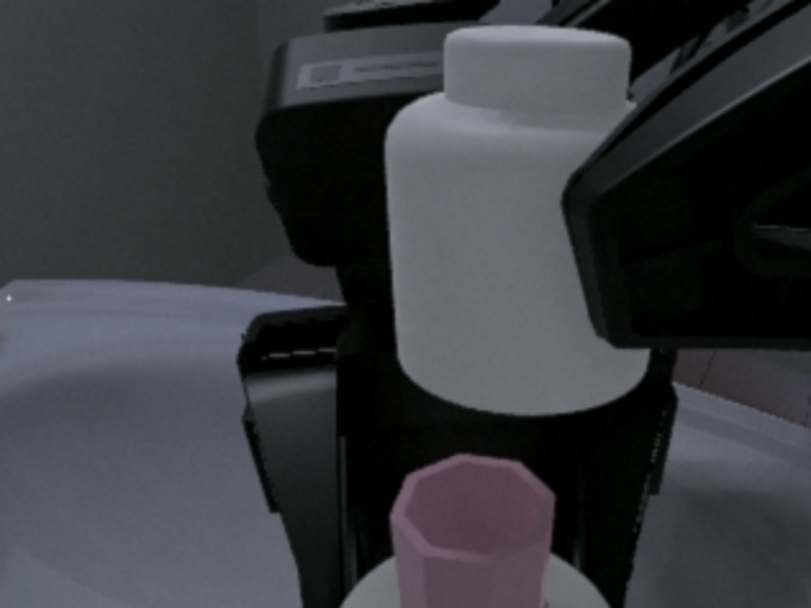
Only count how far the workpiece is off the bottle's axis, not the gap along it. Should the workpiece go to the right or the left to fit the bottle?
It should go to the left.
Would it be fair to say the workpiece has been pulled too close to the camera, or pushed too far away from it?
pushed
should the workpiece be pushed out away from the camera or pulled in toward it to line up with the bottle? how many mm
pulled in toward the camera, 1 mm
